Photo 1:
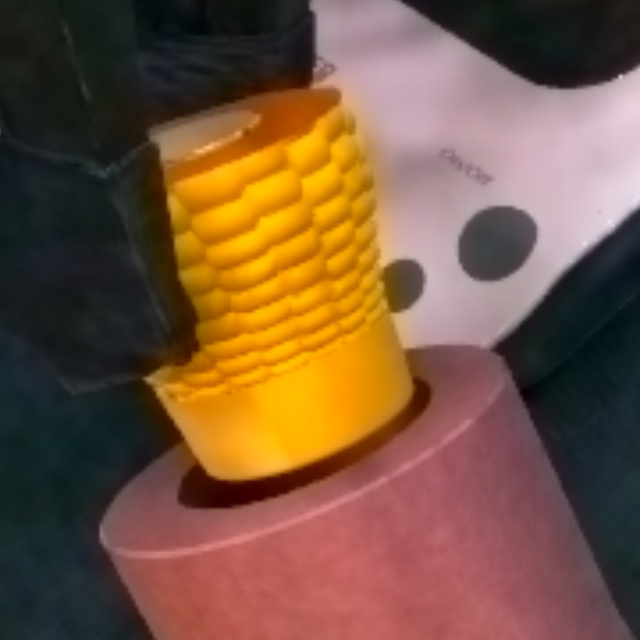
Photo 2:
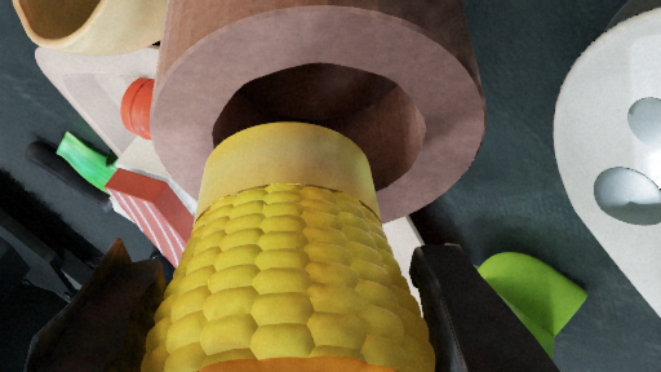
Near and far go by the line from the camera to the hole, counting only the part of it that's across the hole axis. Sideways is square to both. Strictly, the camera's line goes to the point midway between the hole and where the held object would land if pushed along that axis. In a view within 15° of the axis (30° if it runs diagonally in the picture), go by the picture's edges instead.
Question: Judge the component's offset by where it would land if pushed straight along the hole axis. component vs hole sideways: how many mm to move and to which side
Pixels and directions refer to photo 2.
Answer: 5 mm, right

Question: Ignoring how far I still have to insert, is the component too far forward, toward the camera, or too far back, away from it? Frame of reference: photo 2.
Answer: It's too far back.

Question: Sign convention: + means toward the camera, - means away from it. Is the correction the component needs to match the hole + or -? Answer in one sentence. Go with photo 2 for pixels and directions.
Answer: The correction is +.

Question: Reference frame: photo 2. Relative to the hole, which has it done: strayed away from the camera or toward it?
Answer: away
